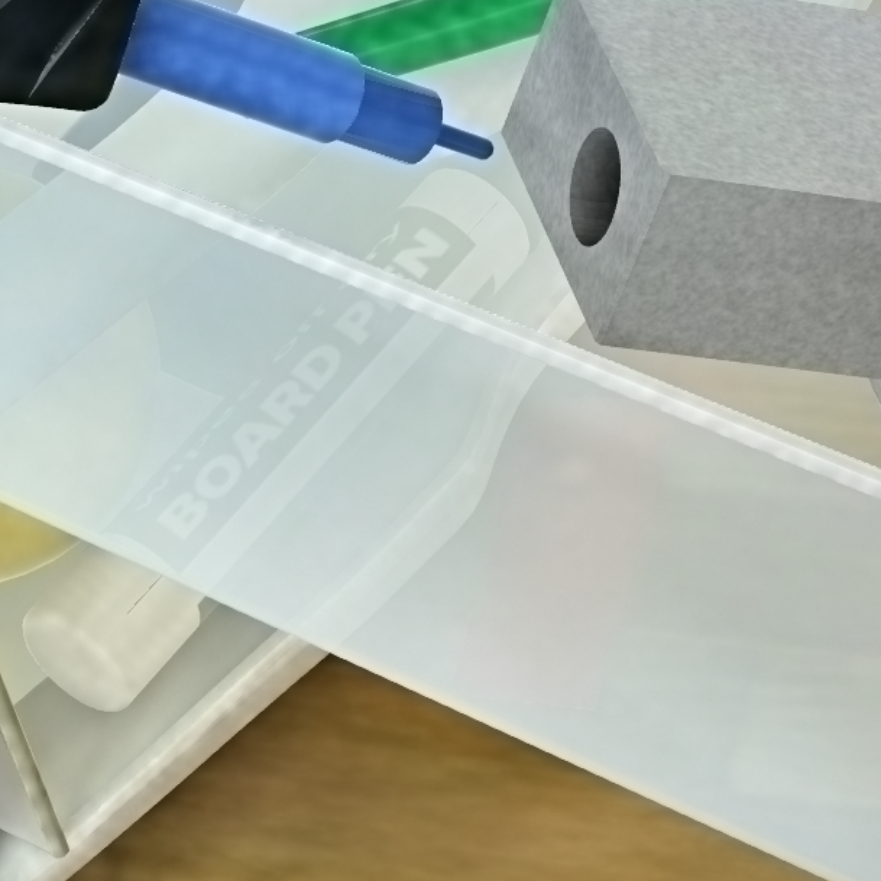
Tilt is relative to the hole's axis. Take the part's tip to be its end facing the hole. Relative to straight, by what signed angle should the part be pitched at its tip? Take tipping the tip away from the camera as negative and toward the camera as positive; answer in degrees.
+12.7°
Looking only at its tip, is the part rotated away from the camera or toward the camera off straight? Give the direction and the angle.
Away from the camera, 12.7°
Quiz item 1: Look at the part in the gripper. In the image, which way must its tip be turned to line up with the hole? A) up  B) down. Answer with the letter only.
A
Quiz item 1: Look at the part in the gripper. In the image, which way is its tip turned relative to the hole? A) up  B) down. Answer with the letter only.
B
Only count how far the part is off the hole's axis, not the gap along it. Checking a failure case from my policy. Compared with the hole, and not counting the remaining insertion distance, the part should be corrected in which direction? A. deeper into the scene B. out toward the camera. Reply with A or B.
A
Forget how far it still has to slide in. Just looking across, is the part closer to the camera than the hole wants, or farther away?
closer
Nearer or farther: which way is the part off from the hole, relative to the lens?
Nearer
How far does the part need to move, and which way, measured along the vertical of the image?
2 mm toward the bottom
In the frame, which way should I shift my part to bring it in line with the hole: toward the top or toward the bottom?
bottom
